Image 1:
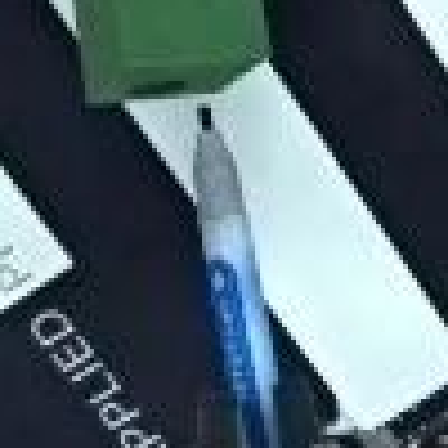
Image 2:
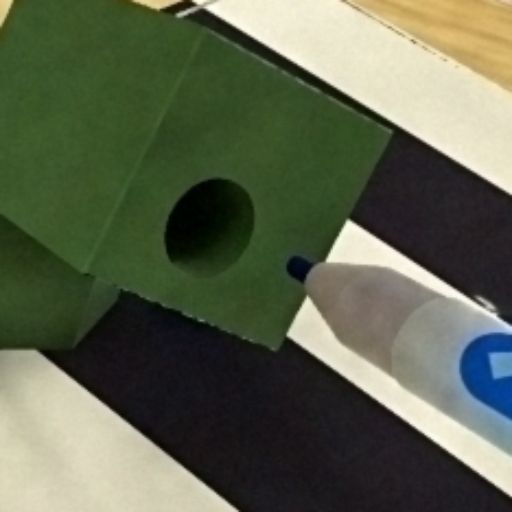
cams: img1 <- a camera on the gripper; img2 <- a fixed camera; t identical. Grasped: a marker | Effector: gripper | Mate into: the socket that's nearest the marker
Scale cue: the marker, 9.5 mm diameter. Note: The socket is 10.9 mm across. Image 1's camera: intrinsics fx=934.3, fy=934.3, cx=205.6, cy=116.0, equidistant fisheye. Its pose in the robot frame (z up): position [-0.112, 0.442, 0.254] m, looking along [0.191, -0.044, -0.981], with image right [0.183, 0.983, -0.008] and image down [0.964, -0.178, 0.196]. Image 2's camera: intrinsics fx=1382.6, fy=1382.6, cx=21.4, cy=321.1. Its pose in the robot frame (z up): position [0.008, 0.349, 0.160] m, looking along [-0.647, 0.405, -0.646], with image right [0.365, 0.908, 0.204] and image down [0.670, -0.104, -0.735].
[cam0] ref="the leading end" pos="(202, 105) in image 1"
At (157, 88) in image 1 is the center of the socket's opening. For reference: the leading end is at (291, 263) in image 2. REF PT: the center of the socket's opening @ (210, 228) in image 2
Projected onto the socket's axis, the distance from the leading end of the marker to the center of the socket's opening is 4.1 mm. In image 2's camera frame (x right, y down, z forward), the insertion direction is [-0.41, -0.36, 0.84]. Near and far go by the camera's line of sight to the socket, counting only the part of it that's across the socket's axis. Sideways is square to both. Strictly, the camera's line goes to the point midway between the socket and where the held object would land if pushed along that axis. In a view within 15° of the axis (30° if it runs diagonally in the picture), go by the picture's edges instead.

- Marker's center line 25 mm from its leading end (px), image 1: (226, 232)
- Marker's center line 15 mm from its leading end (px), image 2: (383, 316)
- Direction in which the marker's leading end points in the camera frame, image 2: [-0.42, -0.37, 0.83]
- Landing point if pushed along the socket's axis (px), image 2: (269, 251)
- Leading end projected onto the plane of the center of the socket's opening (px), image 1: (199, 84)
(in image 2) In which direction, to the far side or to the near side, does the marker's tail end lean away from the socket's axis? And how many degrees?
Far side, 1 degree
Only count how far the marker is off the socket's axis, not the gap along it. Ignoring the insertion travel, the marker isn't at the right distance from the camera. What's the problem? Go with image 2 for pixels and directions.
It's too far from the camera.
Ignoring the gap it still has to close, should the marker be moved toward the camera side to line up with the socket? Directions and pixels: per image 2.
Yes
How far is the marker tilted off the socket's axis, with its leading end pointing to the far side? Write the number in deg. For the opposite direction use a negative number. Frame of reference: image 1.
-1
